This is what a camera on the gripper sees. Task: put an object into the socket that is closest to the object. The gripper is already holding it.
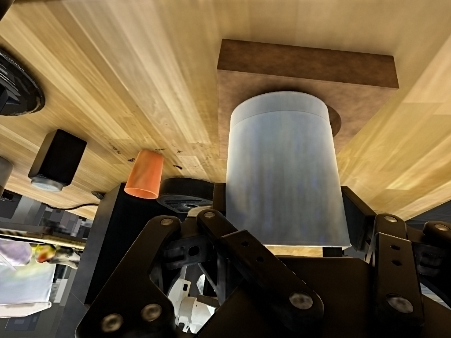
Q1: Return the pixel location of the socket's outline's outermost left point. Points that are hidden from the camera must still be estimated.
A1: (246, 128)

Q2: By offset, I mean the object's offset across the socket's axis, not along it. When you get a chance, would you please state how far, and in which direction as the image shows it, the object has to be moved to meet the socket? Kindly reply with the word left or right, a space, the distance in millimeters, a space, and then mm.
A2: right 10.2 mm

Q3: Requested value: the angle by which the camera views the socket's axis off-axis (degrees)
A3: 57 deg

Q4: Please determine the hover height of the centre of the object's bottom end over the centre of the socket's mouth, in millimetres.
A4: 5.2 mm

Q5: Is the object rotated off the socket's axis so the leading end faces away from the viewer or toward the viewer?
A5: toward

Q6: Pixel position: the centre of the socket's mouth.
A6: (291, 128)

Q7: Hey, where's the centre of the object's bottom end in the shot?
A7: (277, 117)

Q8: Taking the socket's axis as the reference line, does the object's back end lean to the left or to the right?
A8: right

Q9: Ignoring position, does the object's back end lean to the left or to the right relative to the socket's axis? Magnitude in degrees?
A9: right, 5 deg

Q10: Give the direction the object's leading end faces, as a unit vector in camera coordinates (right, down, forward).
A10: [0.02, -0.96, 0.29]

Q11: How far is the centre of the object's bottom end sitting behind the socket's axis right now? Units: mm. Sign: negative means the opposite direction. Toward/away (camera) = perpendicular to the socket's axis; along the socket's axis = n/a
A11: -21.2

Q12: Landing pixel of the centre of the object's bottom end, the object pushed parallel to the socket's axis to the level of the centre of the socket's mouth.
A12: (277, 111)

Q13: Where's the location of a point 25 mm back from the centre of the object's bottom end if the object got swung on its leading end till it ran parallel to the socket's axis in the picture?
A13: (275, 149)
